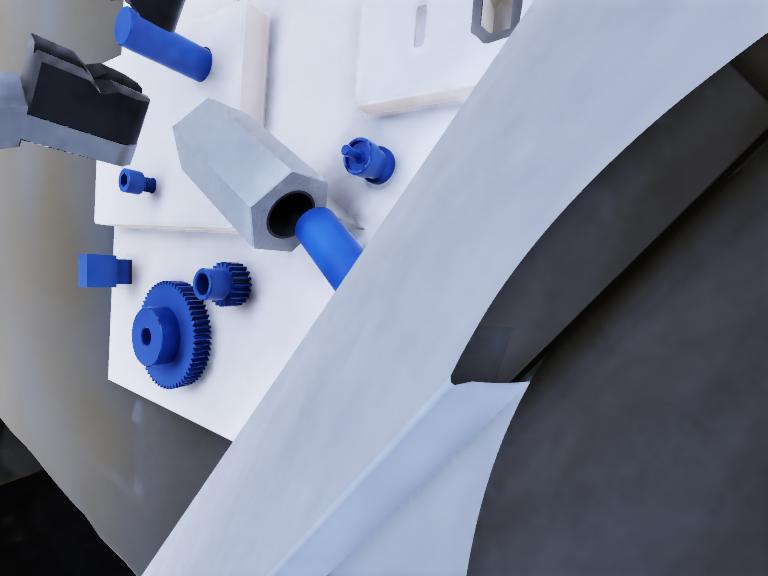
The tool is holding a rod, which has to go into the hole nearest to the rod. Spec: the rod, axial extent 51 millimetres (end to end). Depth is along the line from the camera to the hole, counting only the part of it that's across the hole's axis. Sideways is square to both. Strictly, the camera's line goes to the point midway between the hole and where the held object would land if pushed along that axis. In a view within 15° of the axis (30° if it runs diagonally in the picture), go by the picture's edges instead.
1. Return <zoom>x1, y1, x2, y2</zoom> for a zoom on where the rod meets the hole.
<zoom>250, 150, 390, 290</zoom>
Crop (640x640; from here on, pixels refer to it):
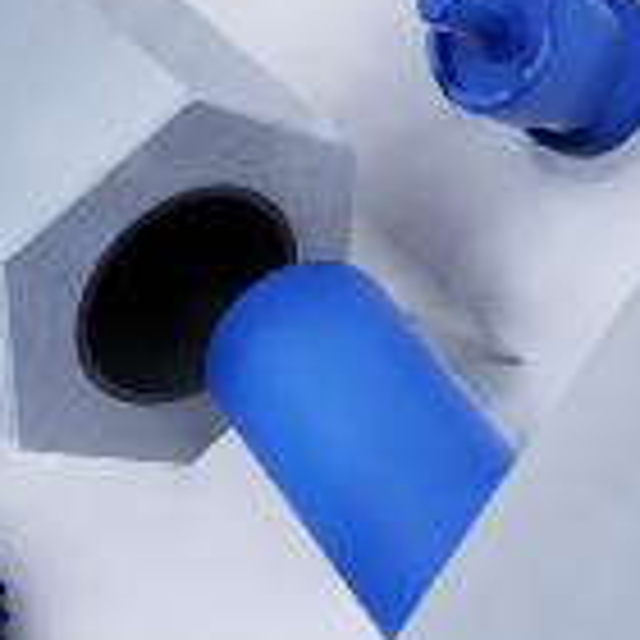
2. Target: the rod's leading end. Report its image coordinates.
[296, 341]
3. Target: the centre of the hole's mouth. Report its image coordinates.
[191, 299]
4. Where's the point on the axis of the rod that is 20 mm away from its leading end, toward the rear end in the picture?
[429, 513]
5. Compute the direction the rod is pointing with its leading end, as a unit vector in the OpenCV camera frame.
[-0.54, -0.66, 0.53]
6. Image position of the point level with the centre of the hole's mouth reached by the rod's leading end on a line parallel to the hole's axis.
[263, 310]
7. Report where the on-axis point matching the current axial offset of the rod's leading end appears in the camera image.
[224, 331]
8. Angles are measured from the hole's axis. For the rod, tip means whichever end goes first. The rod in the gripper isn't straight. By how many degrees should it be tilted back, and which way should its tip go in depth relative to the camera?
7°, tip toward the camera
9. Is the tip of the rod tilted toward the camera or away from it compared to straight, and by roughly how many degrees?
Away from the camera, 7°
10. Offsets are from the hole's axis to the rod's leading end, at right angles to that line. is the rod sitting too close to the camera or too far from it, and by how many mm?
too far from the camera, 6.4 mm
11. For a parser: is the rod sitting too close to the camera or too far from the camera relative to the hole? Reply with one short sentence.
It is too far from the camera.
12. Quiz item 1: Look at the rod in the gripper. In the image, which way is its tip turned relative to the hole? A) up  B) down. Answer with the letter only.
A
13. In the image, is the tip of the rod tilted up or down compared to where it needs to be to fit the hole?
up
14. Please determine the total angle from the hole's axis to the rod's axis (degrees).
10°
